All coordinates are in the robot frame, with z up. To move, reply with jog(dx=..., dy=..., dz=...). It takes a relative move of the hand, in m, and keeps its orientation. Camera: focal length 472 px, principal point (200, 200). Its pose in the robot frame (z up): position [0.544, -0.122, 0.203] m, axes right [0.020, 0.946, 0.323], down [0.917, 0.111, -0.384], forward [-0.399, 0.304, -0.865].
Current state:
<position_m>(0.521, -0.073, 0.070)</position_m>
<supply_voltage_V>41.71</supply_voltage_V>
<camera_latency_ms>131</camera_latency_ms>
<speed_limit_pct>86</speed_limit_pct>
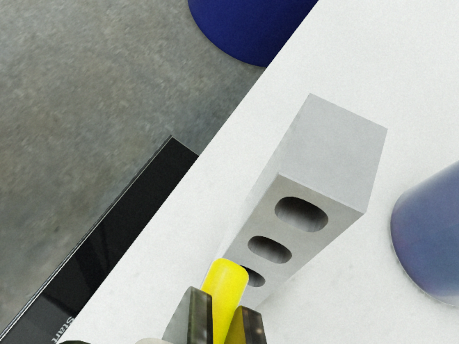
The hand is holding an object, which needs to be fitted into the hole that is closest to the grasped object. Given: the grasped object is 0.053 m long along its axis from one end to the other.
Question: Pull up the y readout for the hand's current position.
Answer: -0.073
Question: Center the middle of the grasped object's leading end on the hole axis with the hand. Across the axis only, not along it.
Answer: jog(dx=0.004, dy=0.009, dz=0.000)
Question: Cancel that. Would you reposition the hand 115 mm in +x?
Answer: jog(dx=0.115, dy=0.000, dz=0.000)
